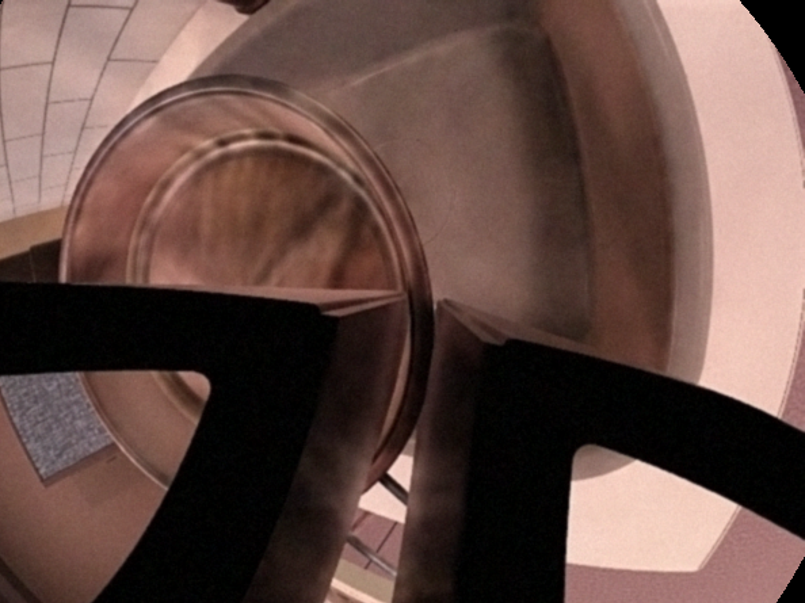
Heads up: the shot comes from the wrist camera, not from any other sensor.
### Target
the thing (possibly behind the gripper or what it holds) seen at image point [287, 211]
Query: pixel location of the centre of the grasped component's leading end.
[246, 300]

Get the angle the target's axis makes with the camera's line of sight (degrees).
48°

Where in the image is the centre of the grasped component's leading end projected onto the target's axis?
[211, 220]

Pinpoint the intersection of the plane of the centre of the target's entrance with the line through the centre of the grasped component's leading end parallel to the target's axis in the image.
[321, 276]

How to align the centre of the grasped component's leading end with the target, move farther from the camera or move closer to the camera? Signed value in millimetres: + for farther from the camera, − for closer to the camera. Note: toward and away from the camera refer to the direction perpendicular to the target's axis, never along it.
+10.7

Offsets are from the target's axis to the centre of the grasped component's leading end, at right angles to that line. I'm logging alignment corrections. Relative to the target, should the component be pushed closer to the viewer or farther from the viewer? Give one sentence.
It should be pushed farther from the viewer.

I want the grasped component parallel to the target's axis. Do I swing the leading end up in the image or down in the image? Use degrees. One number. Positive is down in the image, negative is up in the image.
-3

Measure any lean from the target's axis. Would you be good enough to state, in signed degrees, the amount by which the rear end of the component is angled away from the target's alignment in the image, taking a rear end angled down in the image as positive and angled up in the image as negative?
-3°

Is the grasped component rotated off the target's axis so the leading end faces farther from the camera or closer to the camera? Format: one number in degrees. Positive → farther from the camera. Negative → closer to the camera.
+24

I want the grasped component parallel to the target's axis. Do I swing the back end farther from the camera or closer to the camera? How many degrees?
farther, 24°

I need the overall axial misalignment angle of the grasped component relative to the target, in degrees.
24°
